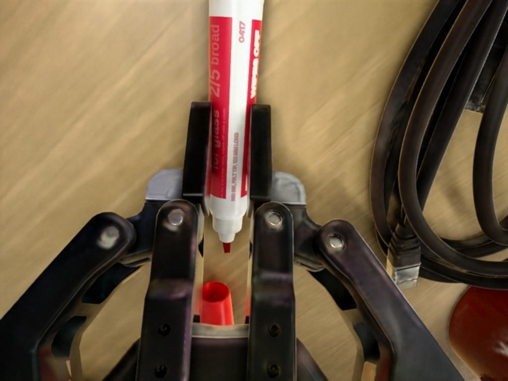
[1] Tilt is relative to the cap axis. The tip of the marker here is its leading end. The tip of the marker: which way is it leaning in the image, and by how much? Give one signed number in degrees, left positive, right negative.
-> 3°

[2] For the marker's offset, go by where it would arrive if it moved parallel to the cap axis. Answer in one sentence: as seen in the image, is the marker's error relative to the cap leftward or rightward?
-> Its error is rightward.

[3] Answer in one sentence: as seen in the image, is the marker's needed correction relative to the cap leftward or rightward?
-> Its needed correction is leftward.
